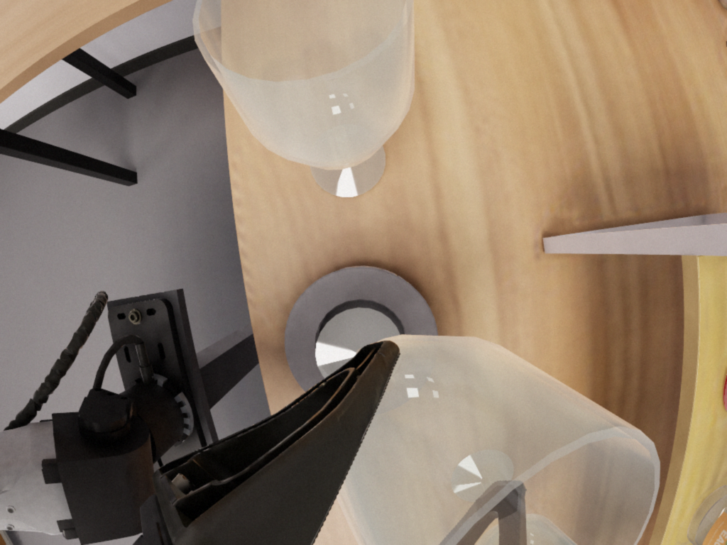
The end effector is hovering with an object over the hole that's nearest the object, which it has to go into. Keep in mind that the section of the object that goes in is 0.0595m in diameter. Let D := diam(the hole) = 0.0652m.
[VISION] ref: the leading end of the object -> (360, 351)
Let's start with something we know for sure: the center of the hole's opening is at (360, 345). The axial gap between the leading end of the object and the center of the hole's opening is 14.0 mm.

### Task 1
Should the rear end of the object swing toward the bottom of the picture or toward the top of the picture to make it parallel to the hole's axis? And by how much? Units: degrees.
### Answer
1° down
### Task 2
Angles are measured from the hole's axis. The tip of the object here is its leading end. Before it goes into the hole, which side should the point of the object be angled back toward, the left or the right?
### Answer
It should be angled back toward the right.
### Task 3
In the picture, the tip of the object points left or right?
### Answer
left
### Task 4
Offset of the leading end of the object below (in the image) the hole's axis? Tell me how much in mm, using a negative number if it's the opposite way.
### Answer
1
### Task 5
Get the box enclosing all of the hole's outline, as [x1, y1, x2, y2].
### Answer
[314, 299, 407, 388]
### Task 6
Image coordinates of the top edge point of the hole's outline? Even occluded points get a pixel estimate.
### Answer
(360, 299)
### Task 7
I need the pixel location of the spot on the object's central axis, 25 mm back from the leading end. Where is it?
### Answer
(368, 361)
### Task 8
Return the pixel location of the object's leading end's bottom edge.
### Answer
(360, 393)
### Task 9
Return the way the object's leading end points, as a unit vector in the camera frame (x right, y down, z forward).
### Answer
[-0.20, -0.03, 0.98]
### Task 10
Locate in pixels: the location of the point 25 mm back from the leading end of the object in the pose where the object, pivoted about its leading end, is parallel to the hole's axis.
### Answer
(358, 362)
